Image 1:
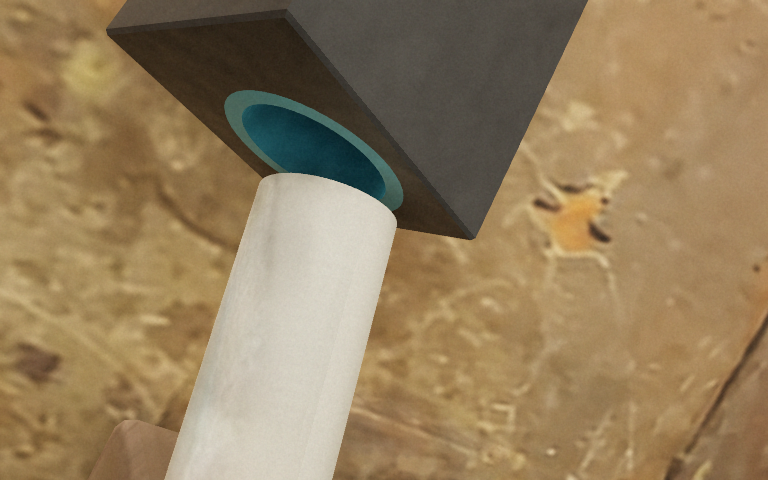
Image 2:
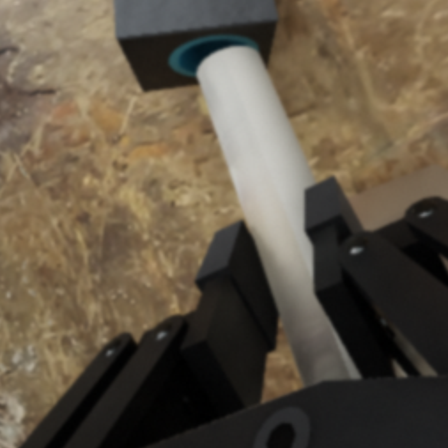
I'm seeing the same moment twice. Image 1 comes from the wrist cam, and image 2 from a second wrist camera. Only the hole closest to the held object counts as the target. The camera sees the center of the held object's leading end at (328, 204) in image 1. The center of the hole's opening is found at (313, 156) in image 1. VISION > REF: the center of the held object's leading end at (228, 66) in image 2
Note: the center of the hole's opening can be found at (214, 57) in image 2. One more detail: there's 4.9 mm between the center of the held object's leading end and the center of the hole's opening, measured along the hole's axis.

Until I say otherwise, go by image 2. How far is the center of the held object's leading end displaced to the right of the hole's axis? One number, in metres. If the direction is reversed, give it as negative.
0.004
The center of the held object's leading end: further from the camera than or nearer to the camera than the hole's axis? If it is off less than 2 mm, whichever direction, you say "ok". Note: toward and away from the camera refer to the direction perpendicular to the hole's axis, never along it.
nearer
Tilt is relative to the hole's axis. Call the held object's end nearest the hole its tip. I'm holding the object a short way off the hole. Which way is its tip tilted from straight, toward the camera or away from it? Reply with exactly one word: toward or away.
away
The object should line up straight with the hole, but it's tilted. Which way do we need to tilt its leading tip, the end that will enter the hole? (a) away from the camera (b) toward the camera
b
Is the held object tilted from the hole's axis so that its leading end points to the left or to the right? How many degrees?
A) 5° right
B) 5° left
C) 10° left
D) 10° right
C
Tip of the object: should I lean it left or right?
Right.
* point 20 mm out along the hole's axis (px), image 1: (236, 289)
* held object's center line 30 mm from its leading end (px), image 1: (260, 441)
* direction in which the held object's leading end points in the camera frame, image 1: [0.24, -0.93, 0.29]
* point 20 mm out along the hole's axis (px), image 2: (225, 123)
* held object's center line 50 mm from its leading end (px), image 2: (299, 249)
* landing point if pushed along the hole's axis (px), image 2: (226, 50)
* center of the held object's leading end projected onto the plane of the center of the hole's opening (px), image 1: (346, 173)
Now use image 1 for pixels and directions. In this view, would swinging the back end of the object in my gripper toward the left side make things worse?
No
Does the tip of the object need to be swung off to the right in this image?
Yes.
